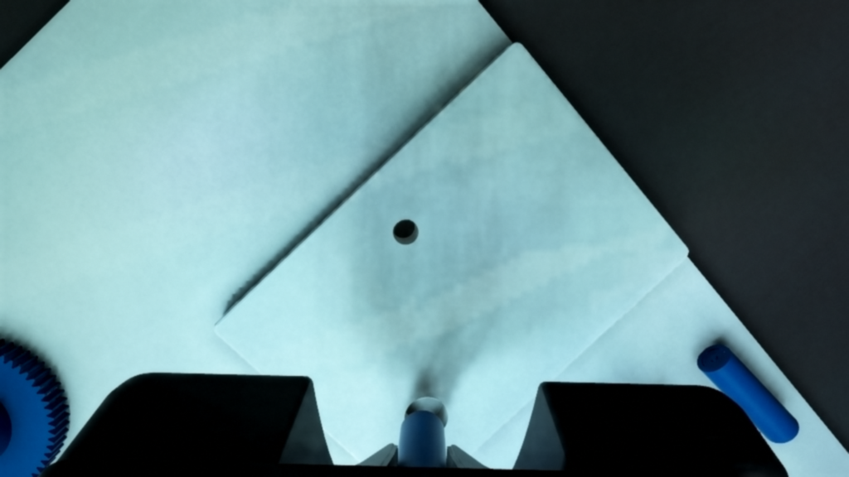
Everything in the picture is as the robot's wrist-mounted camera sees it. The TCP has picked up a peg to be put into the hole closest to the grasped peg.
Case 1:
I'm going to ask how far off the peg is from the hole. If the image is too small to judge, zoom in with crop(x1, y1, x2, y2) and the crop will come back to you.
crop(310, 327, 460, 477)
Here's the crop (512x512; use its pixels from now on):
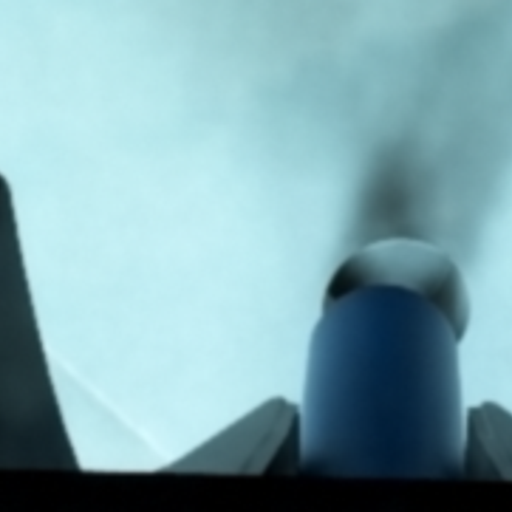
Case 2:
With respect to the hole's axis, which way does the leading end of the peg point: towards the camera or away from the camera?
away
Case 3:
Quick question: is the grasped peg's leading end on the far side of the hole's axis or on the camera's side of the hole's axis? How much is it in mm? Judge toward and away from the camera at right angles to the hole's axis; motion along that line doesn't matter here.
camera's side, 1 mm
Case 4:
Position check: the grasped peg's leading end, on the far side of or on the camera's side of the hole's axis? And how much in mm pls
camera's side, 1 mm
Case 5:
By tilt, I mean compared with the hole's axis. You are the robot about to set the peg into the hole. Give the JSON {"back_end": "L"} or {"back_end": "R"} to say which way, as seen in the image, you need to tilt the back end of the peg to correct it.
{"back_end": "R"}
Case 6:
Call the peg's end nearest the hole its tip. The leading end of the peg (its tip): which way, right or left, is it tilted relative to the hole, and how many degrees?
Right, 4.8°
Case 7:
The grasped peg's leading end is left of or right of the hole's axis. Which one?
left
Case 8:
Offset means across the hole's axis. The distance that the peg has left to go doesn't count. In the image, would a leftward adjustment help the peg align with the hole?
No
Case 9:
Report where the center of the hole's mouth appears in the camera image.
(397, 309)
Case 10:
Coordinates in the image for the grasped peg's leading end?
(383, 356)
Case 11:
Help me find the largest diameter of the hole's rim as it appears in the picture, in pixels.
150 px
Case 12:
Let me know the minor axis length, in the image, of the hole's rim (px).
136 px
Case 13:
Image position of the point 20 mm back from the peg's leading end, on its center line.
(381, 444)
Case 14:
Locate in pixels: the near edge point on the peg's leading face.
(368, 283)
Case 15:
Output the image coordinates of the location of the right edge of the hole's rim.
(469, 292)
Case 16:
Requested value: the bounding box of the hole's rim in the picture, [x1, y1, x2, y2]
[323, 240, 470, 378]
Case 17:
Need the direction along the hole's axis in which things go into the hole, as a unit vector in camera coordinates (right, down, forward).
[-0.11, -0.16, 0.98]
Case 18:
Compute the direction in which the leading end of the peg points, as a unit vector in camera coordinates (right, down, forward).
[0.00, -0.04, 1.00]
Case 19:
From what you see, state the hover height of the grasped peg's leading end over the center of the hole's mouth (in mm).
11 mm
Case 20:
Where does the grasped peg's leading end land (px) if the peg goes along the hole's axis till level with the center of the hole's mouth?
(372, 304)
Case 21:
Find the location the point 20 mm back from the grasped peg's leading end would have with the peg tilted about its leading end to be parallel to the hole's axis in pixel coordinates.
(404, 468)
